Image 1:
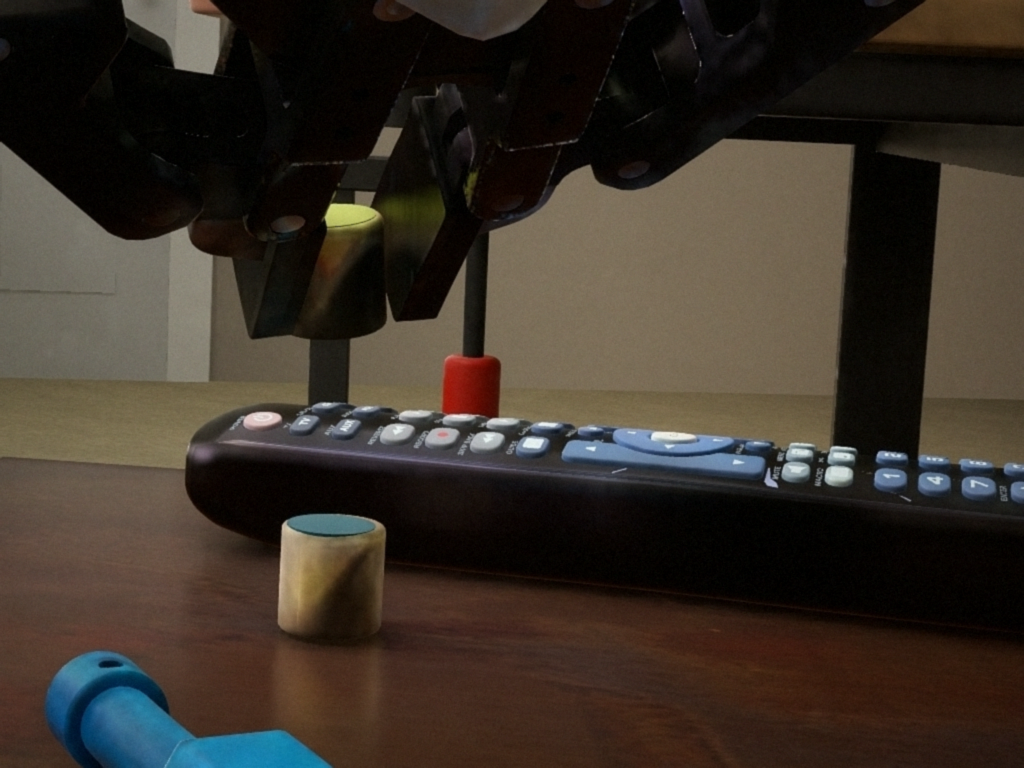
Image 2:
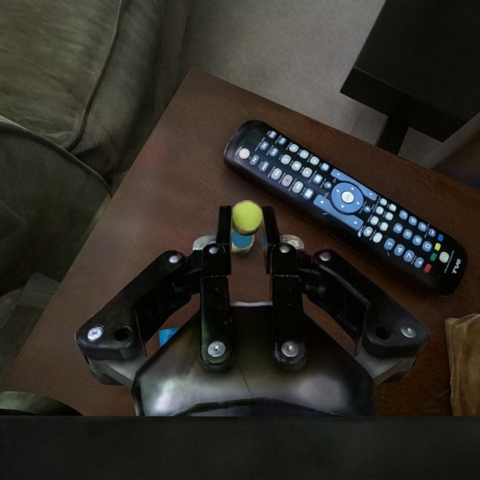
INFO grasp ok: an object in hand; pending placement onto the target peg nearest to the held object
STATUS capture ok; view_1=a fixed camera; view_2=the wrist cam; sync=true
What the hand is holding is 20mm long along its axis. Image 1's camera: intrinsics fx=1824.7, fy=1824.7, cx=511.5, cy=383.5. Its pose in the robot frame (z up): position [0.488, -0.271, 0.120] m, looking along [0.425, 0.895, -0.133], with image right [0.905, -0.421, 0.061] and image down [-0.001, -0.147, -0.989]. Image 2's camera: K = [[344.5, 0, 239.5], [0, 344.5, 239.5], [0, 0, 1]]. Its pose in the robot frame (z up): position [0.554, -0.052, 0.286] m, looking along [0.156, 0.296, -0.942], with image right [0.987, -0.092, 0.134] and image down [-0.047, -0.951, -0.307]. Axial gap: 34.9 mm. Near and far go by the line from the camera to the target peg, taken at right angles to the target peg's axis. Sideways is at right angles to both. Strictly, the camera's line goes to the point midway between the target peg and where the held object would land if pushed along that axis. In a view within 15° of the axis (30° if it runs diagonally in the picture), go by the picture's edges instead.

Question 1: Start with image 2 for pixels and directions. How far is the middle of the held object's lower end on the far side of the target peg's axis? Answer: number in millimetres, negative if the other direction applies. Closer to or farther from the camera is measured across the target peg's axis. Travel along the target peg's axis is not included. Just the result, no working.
-3.0
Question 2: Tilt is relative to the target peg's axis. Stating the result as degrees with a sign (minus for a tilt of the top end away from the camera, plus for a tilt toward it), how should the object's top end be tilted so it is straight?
-12°
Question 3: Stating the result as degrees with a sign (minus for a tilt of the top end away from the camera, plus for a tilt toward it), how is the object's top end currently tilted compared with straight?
+12°
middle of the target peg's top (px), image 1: (334, 522)
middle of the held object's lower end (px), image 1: (333, 325)
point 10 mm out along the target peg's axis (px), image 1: (337, 466)
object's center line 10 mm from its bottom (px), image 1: (330, 269)
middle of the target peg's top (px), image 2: (242, 236)
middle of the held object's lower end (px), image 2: (246, 221)
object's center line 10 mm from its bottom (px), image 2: (246, 218)
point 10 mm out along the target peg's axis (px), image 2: (244, 231)
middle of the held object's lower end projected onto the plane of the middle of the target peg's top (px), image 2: (239, 239)
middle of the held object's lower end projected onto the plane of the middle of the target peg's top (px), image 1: (323, 525)
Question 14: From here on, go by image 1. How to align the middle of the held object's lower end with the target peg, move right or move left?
right
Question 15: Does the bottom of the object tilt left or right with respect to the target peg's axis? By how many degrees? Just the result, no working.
5° right
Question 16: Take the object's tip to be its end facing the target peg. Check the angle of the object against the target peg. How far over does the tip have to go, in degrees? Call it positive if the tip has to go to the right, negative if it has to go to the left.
-5°
